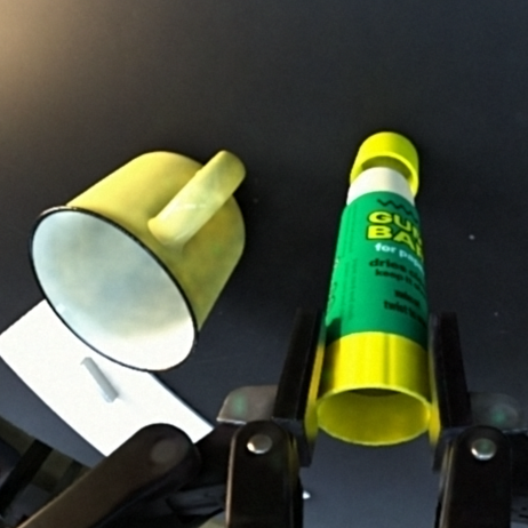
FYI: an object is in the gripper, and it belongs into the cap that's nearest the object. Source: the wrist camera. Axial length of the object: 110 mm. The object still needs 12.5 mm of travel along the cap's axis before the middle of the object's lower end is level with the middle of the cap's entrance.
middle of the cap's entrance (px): [383, 183]
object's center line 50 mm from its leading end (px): [378, 266]
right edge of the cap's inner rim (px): [414, 188]
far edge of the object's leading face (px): [376, 216]
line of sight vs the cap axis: 26°
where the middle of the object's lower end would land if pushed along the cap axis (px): [383, 180]
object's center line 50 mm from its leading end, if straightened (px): [368, 257]

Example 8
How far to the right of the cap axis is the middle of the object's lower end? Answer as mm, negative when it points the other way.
-0.4

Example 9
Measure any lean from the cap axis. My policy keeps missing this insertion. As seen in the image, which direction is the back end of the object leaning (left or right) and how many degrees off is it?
Right, 4 degrees

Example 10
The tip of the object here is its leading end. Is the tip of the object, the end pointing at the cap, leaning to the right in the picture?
No

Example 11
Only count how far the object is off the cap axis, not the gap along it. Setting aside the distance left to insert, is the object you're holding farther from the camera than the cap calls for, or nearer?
Nearer

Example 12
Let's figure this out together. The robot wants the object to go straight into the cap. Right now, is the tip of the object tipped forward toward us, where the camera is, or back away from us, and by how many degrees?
Forward toward us, 4 degrees.

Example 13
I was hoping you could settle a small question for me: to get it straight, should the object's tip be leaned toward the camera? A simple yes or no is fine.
No
